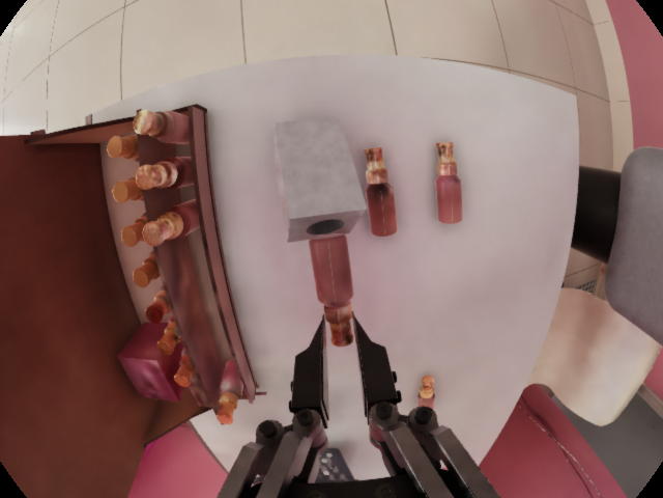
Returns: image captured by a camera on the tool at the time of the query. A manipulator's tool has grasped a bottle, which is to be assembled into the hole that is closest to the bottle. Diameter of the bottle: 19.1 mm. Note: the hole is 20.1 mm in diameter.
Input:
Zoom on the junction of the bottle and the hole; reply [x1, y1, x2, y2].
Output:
[240, 180, 440, 380]
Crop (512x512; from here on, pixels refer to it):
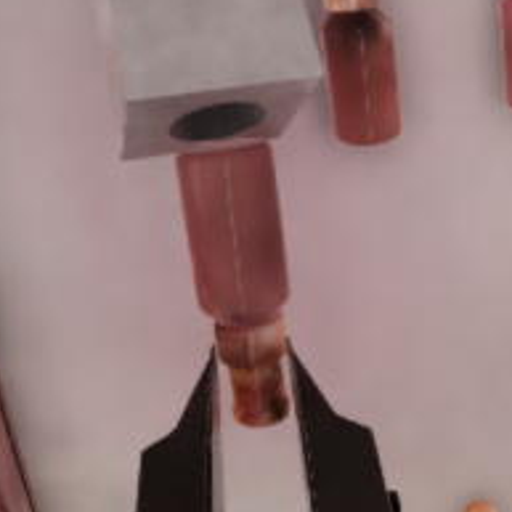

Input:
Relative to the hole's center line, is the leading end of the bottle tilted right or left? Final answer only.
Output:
Right

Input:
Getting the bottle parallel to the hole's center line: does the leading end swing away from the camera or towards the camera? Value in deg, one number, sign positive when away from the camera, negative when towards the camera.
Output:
25

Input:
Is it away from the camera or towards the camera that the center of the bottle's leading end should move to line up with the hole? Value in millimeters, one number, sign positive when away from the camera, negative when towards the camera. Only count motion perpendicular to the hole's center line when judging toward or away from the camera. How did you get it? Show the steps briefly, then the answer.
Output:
Leading end at [221, 144], hole at [217, 122]
Gap along the axis ≈ 5.9 mm
Pushed straight in, it lands at [215, 115]
Its miss has a component of 7.5 px towards the camera
Scale that way ≈ 1.69 px/mm
Offset = 7.5 / 1.69 = 4.4 mm
Answer: 4.4

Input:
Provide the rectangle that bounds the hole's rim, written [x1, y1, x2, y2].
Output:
[167, 102, 266, 141]

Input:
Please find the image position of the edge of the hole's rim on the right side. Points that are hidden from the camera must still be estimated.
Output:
[267, 111]

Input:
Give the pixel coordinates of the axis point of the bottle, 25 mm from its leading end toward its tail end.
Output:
[240, 268]

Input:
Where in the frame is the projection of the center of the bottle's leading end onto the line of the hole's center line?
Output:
[223, 150]

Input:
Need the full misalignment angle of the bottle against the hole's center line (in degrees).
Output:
26
